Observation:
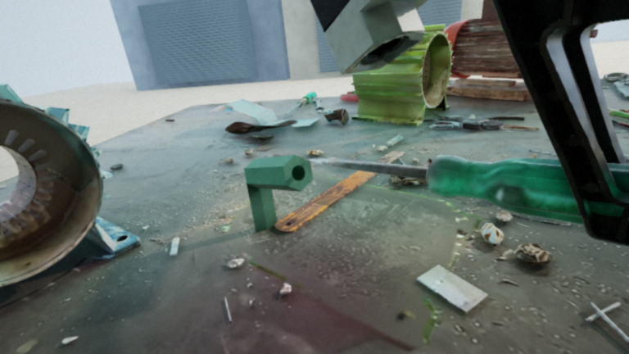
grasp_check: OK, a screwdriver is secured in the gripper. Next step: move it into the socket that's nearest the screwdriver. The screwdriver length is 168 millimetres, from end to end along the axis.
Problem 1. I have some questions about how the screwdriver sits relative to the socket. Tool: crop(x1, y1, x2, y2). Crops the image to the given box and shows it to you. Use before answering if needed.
crop(260, 120, 360, 220)
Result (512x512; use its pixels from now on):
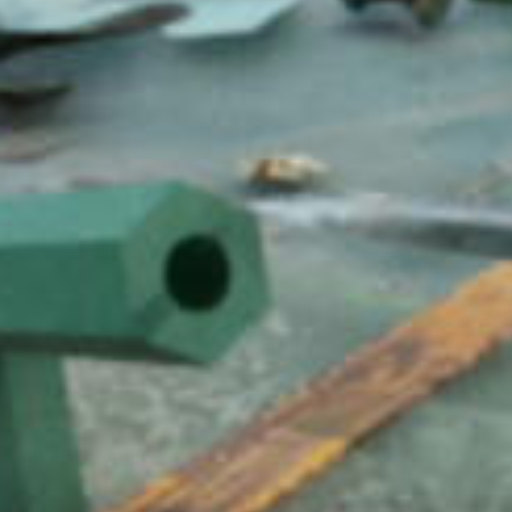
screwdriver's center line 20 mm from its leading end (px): x=372, y=217
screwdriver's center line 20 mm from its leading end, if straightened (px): x=353, y=195

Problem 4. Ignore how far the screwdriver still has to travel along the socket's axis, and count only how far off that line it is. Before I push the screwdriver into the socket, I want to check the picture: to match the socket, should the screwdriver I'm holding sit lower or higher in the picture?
lower
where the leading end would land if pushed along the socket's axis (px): x=245, y=204
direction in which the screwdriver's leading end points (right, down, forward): [-0.67, -0.12, 0.73]

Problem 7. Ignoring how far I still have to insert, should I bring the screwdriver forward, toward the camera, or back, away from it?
I should bring it forward.

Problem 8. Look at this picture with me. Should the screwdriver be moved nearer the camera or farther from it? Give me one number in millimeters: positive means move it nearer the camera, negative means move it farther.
+7.3 mm
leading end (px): x=256, y=203

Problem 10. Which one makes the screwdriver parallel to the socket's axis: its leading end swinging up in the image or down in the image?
down

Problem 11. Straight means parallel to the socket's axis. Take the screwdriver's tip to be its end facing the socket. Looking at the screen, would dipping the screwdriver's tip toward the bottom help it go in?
Yes

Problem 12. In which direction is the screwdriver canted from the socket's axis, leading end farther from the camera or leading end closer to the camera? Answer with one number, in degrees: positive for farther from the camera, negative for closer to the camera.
-8

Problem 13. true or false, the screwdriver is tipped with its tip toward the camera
true
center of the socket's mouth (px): x=197, y=273
